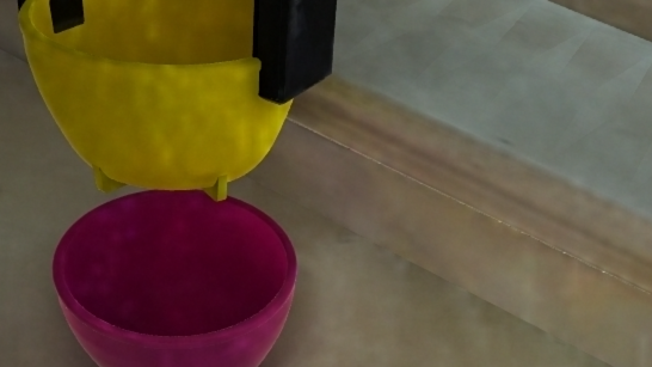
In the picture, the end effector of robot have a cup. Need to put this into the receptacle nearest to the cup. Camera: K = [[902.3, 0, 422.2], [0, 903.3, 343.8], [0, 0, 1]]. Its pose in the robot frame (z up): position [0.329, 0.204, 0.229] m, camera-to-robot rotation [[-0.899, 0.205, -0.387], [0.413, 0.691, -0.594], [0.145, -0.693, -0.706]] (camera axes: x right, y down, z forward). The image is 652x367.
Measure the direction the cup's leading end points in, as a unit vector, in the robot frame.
[0.03, 0.13, -0.99]

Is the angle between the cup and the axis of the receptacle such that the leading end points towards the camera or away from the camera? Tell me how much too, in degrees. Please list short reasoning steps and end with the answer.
If it were straight, the cup would be seen about 55° from end-on
It's seen about 63° from end-on
Its back end leans 63 - 55 = 8° away from the camera, so its leading end points towards the camera
Answer: 8° towards

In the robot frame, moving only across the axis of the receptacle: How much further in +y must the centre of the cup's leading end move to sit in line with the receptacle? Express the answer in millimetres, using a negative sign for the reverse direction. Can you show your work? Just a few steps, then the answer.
Move right ≈ -0.6 mm, along [-0.98, 0.21, 0.00]
Move away from the camera ≈ -8.6 mm, along [-0.21, -0.98, 0.00]
y: -0.6 × 0.21 + -8.6 × -0.98 = 8.3 mm
Answer: 8.3

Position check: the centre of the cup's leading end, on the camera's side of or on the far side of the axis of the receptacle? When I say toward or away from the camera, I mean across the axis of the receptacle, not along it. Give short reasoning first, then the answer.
Leading end at (175, 159), receptacle at (178, 258)
Gap along the axis ≈ 23.2 mm
Pushed straight in, it lands at (179, 235)
Its miss has a component of 22.1 px away from the camera
Scale that way ≈ 2.57 px/mm
Offset = 22.1 / 2.57 = 8.6 mm
Answer: far side

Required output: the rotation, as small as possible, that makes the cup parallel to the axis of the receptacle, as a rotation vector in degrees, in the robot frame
[-7, 2, 0]

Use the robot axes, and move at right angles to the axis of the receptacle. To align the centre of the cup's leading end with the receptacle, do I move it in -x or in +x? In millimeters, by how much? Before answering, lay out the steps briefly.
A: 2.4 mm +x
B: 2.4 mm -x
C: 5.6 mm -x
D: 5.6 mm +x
Move right ≈ -0.6 mm, along [-0.98, 0.21, 0.00]
Move away from the camera ≈ -8.6 mm, along [-0.21, -0.98, 0.00]
x: -0.6 × -0.98 + -8.6 × -0.21 = 2.4 mm
Answer: A

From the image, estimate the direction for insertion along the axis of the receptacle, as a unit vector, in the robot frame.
[0.00, 0.00, -1.00]

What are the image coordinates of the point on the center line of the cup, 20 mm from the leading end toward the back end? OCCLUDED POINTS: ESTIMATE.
(170, 79)

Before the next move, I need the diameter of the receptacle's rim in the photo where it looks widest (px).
226

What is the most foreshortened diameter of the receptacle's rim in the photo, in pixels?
143

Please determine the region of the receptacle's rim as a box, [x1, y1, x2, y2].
[61, 192, 287, 335]

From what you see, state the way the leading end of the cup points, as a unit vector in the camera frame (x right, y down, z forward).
[-0.12, 0.78, 0.61]
